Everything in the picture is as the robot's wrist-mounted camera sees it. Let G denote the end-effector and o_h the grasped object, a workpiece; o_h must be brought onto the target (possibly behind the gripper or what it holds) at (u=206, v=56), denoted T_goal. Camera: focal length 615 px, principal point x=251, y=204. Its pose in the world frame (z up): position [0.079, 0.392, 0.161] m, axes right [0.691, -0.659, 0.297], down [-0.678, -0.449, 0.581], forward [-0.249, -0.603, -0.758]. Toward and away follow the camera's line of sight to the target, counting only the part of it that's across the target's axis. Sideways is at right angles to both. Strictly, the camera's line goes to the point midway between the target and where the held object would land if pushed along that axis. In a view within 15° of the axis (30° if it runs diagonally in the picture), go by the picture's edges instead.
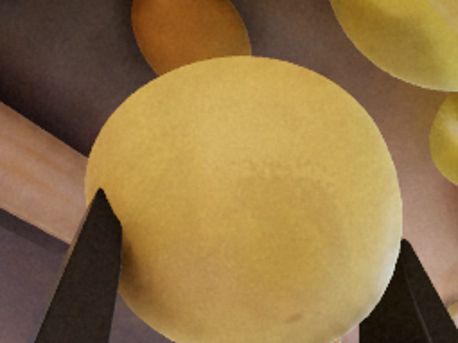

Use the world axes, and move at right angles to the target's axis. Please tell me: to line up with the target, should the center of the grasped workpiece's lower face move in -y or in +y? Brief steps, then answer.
Move right ≈ 7.9 mm, along [0.94, -0.34, 0.00]
Move away from the camera ≈ -7.2 mm, along [-0.34, -0.94, 0.00]
y: 7.9 × -0.34 + -7.2 × -0.94 = 4.1 mm
Answer: +y
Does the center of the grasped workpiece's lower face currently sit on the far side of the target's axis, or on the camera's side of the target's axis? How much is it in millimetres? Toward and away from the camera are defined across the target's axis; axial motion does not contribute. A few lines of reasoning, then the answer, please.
Leading end at x=250, y=206, target at x=206, y=56
Gap along the axis ≈ 52.8 mm
Pushed straight on, it lands at x=192, y=92
Its miss has a component of 24.7 px away from the camera
Scale that way ≈ 3.41 px/mm
Offset = 24.7 / 3.41 = 7.2 mm
Answer: Far side, 7.2 mm
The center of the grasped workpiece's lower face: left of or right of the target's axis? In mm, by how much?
Left, 7.9 mm
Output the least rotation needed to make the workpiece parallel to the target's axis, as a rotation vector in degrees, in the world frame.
[3, 3, 0]
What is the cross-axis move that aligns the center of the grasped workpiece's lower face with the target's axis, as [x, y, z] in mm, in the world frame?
[9.9, 4.1, 0.0]
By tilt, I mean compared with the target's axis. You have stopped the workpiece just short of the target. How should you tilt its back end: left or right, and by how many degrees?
Right, 4°
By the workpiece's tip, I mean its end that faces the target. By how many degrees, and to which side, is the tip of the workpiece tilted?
4° to the right
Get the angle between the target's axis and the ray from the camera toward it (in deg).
27°
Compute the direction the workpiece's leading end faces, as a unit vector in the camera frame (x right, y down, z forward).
[-0.22, -0.60, 0.77]
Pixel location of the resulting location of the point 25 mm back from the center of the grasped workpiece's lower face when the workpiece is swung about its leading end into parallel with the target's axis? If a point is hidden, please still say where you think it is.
x=293, y=290
